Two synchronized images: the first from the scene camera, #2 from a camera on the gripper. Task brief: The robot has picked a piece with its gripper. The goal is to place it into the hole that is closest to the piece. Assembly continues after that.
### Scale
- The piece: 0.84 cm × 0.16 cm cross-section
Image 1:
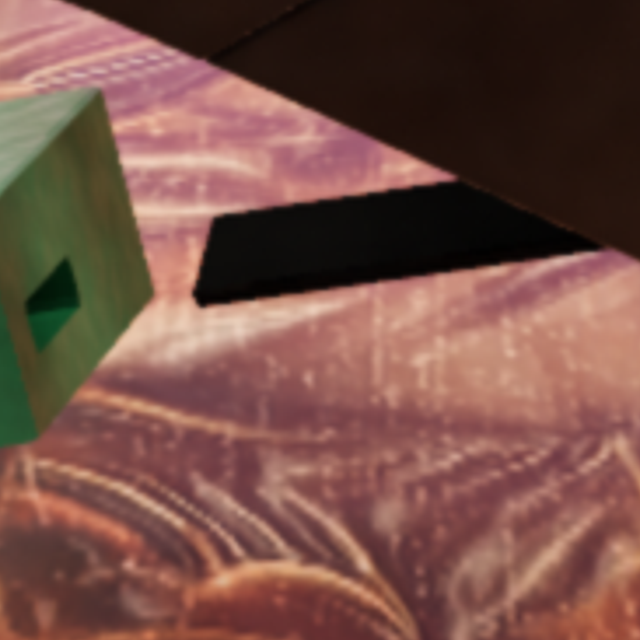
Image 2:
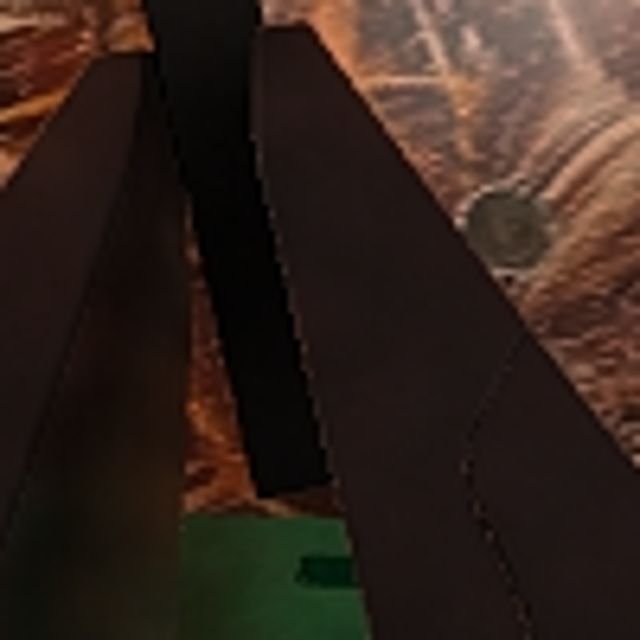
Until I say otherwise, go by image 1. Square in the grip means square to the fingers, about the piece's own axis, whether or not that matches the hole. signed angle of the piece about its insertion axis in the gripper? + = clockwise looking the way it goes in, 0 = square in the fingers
-7°
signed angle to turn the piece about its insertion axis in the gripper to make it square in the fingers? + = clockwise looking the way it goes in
+7°
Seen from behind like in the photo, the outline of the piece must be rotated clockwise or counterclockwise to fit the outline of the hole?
clockwise
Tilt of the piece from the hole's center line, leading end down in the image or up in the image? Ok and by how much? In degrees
1 degree up
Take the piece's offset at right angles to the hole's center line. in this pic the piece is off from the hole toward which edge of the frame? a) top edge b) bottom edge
a
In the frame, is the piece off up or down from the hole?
up
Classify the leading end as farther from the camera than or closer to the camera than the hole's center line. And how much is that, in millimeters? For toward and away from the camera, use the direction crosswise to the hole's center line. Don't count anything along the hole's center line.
2.3 mm farther
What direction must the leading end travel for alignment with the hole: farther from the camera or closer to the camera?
closer
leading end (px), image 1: [204, 261]
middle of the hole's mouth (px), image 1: [53, 304]
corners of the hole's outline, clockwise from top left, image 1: [68, 253], [81, 304], [37, 356], [23, 304]
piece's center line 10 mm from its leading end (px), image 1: [346, 241]
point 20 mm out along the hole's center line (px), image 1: [338, 259]
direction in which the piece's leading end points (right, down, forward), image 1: [-0.96, 0.12, 0.25]
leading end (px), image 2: [302, 487]
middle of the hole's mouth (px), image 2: [353, 571]
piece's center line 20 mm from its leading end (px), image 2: [262, 293]
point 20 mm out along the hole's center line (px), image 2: [311, 391]
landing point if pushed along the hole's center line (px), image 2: [324, 574]
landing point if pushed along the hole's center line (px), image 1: [61, 284]
